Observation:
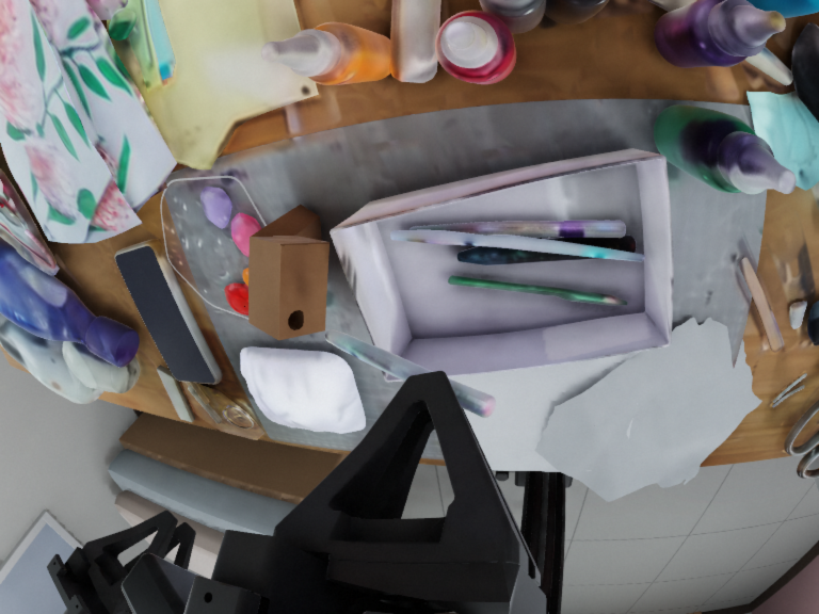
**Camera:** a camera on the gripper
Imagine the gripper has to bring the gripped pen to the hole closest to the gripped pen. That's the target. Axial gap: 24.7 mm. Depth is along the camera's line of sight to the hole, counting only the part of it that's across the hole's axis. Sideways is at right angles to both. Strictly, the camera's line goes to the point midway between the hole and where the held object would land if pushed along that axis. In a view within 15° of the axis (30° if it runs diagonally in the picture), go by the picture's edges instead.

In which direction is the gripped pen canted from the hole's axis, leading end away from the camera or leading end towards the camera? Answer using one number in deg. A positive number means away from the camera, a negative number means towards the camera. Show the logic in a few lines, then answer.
If it were straight, the gripped pen would be seen about 43° from end-on
It's seen about 37° from end-on
Its rear end leans 43 - 37 = 6° towards the camera, so its leading end points away from the camera
So: 6

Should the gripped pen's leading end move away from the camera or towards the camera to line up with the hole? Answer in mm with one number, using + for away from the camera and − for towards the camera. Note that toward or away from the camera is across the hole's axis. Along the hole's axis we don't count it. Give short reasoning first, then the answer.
Leading end at [328, 334], hole at [296, 320]
Gap along the axis ≈ 24.7 mm
Pushed straight in, it lands at [301, 321]
Its miss has a component of 4.5 px away from the camera
Scale that way ≈ 1.44 px/mm
Offset = 4.5 / 1.44 = 3.1 mm
So: -3.1

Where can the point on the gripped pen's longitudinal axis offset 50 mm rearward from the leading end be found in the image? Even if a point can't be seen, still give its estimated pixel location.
[395, 366]

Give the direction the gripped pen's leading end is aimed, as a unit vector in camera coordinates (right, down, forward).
[-0.69, -0.21, 0.69]

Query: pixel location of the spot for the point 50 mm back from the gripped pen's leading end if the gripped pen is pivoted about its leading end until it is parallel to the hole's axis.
[402, 368]
